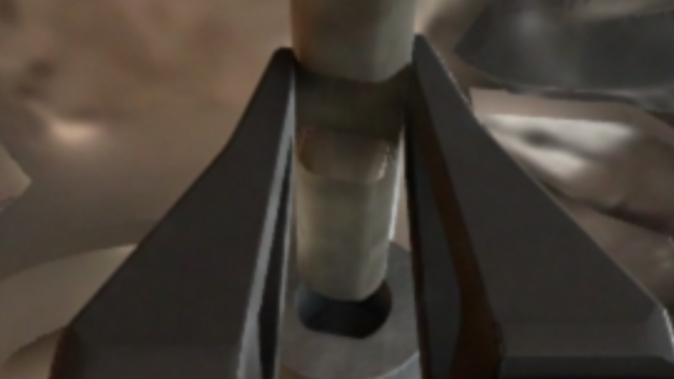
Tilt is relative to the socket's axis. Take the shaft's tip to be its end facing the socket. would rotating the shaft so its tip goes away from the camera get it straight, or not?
no
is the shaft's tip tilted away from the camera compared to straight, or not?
yes
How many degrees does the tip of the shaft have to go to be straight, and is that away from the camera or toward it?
12°, toward the camera
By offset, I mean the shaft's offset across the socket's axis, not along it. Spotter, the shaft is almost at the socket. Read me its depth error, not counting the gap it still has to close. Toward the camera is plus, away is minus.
-1.8 mm
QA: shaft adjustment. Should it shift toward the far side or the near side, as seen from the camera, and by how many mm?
Near side, 1.8 mm
